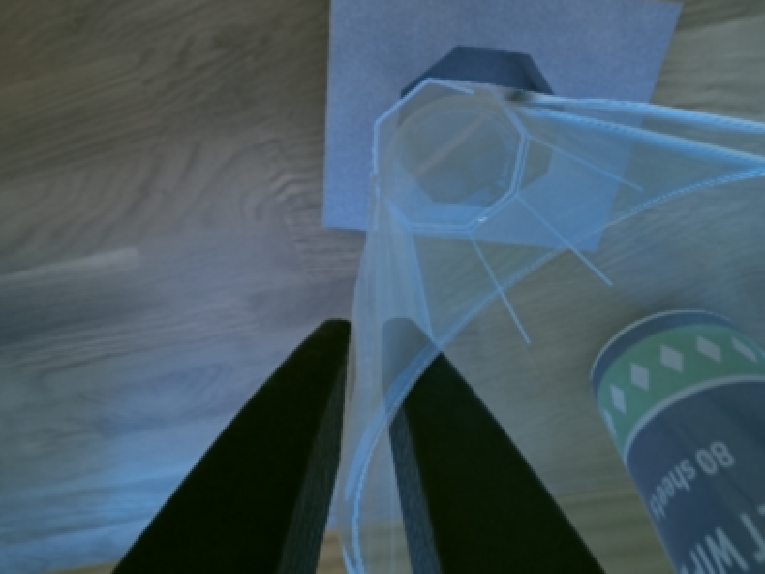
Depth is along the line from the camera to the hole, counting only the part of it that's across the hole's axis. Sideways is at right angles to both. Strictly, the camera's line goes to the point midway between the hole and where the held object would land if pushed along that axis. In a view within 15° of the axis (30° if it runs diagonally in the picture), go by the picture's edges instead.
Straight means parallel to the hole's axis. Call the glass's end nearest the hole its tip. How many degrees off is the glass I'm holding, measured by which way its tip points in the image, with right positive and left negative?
-8°

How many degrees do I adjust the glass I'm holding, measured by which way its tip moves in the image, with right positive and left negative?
8°

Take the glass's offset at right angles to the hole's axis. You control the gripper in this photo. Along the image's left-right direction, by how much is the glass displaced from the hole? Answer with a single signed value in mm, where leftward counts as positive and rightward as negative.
+14.3 mm
